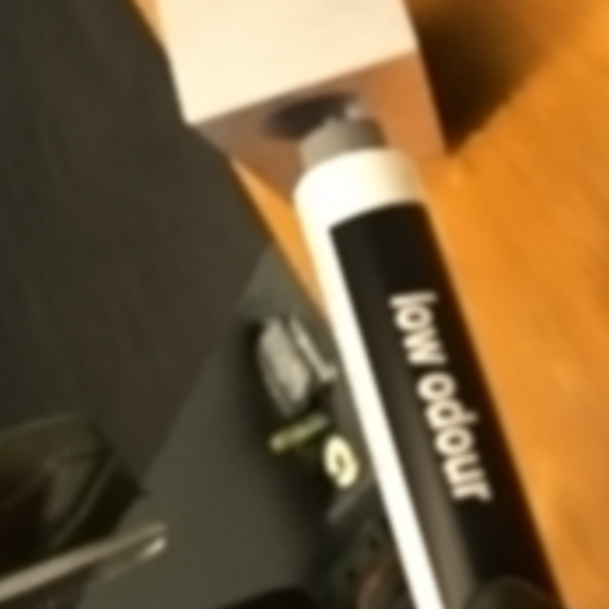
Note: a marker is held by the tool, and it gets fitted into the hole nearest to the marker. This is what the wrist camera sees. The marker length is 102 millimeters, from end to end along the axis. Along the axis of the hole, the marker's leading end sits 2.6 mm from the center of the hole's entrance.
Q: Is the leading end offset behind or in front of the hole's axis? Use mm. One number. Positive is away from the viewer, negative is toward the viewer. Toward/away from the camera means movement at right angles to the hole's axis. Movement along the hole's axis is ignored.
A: -5.9
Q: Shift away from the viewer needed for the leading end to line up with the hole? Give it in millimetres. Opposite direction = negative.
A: 5.9
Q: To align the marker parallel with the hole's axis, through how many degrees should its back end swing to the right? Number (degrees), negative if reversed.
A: -0.8
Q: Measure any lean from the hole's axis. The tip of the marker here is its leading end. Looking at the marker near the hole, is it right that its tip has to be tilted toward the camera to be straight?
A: Yes
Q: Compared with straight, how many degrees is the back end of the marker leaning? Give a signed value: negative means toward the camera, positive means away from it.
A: -5.6°
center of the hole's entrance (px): (315, 117)
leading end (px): (334, 115)
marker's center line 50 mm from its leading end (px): (436, 430)
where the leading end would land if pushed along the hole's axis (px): (329, 100)
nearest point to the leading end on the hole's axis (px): (319, 131)
